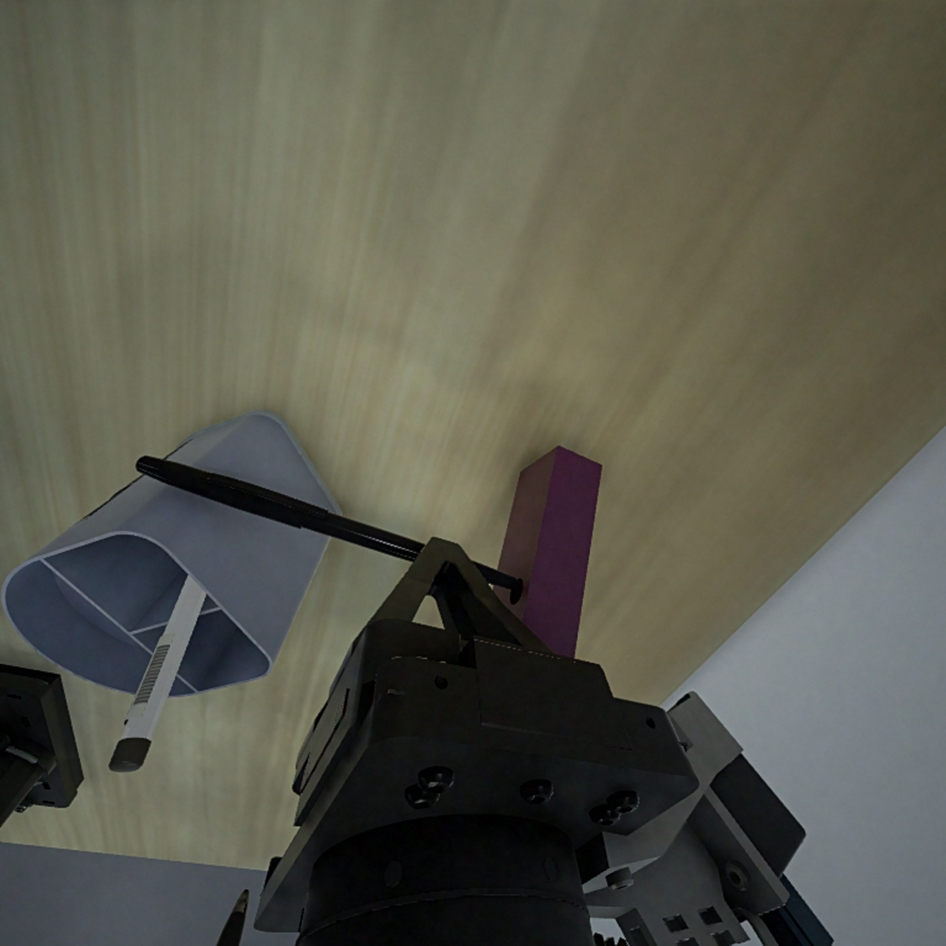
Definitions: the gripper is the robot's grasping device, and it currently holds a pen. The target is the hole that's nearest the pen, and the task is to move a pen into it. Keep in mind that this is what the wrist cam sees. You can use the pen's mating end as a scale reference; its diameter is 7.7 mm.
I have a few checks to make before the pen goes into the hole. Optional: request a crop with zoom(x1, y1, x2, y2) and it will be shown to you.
zoom(440, 520, 570, 650)
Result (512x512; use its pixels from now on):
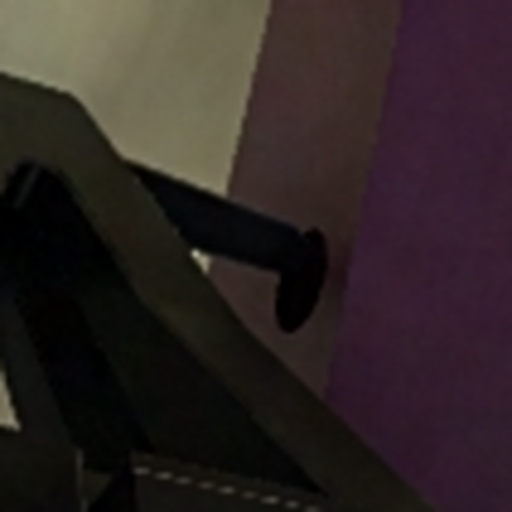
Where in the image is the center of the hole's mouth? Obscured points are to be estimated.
(300, 280)
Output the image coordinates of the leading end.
(301, 253)
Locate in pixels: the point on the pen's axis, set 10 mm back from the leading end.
(221, 227)
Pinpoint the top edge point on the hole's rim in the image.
(316, 228)
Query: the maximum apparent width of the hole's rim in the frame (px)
108 px
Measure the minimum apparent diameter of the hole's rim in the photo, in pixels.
44 px
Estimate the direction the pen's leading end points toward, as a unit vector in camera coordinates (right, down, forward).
[0.91, 0.35, 0.23]
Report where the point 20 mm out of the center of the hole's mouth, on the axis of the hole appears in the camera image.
(141, 225)
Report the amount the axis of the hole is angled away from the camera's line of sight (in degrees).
66 degrees
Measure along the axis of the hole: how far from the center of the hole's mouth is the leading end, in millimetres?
1.5 mm
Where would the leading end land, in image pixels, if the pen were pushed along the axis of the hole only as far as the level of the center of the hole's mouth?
(313, 257)
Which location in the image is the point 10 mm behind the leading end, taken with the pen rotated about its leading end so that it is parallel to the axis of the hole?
(222, 225)
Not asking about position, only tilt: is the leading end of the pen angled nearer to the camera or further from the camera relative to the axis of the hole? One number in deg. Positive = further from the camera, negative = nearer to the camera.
0
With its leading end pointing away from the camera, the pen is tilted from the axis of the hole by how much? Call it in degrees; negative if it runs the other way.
0
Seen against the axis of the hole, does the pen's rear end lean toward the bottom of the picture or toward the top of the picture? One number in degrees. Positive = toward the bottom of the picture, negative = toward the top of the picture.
+1
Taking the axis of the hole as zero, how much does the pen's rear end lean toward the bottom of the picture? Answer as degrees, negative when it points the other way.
+1
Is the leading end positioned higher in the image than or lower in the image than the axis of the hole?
Higher
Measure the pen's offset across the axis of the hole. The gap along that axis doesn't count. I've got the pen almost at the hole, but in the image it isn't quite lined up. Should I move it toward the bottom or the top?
bottom
